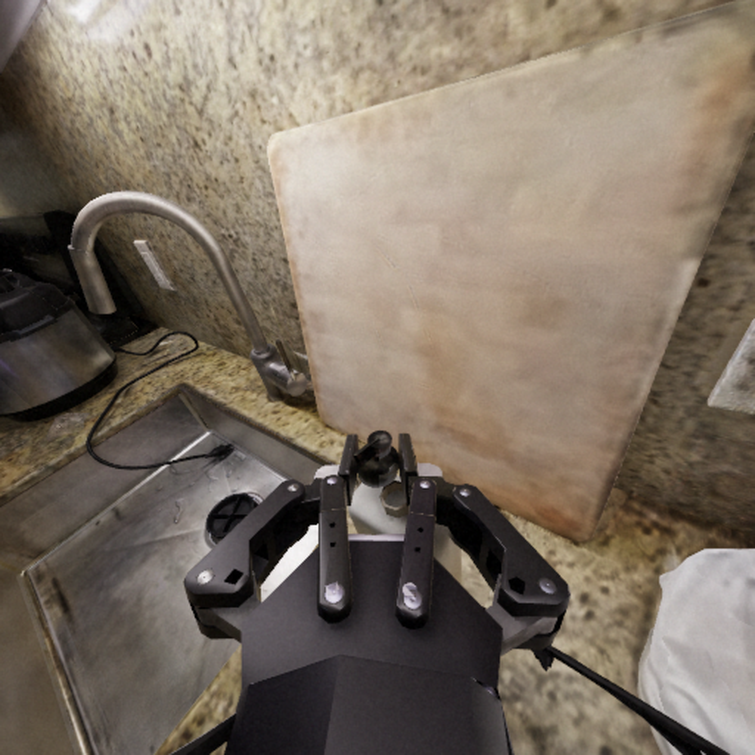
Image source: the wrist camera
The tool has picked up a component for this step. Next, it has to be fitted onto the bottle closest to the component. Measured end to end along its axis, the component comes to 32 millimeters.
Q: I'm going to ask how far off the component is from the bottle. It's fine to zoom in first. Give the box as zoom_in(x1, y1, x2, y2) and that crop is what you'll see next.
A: zoom_in(290, 400, 440, 550)
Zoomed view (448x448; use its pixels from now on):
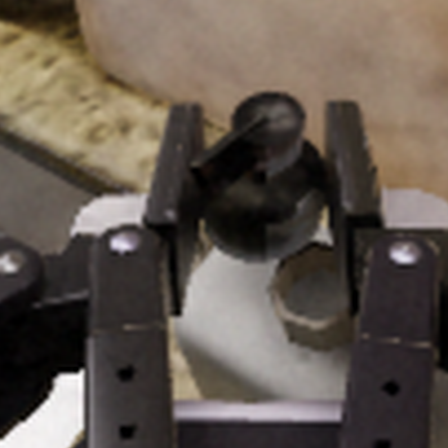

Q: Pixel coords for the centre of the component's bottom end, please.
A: (262, 213)

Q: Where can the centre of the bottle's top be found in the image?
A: (316, 282)

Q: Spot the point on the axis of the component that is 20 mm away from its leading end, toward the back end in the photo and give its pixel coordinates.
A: (266, 151)

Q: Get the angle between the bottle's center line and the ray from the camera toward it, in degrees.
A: 33

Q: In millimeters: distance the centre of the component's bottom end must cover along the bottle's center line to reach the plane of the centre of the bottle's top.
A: 6.0 mm

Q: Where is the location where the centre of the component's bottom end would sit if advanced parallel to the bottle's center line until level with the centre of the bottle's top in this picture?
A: (267, 230)

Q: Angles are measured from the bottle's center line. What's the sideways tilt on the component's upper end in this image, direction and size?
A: Right, 11°

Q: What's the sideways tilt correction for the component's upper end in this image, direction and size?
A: Left, 11°

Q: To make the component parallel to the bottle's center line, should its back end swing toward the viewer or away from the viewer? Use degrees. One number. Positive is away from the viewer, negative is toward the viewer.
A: +3

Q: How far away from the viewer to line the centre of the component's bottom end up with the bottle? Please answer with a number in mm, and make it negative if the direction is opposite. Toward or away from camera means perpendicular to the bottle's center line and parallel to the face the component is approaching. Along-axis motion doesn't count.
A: -15.2

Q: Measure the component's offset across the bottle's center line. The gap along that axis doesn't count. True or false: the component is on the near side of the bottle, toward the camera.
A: False
